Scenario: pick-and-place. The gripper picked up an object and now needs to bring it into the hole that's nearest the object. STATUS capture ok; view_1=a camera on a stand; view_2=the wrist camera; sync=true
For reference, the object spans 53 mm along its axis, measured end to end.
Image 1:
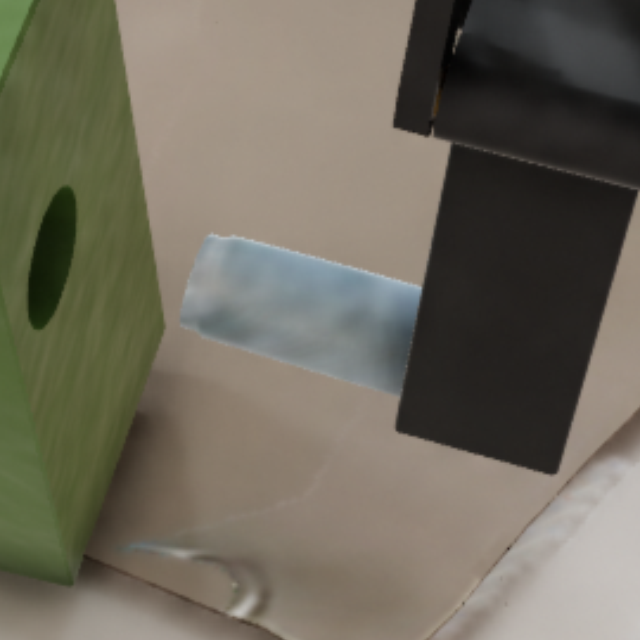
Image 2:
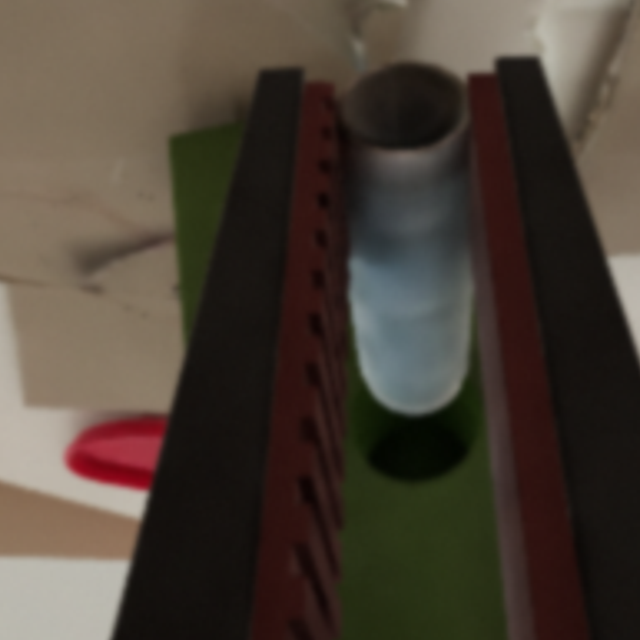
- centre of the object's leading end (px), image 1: (192, 279)
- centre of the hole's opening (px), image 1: (52, 258)
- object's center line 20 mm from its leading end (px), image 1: (325, 317)
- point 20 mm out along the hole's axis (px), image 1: (182, 284)
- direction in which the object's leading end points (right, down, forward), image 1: [-0.94, -0.27, 0.21]
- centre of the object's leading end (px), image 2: (415, 372)
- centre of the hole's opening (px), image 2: (415, 415)
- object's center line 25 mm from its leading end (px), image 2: (411, 269)
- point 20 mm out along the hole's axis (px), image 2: (413, 365)
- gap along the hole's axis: 21.6 mm
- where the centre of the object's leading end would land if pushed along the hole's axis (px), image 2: (417, 425)
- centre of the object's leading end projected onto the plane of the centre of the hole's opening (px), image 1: (51, 250)

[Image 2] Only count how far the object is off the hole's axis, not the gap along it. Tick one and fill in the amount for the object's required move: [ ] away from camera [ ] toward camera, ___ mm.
Away from camera, 1.7 mm

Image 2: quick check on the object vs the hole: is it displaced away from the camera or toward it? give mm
toward the camera, 1.7 mm

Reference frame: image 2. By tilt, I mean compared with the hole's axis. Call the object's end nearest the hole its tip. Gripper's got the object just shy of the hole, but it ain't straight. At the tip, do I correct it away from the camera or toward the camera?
Away

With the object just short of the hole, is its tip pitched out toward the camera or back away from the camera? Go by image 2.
Out toward the camera

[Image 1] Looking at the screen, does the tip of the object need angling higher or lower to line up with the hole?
Lower
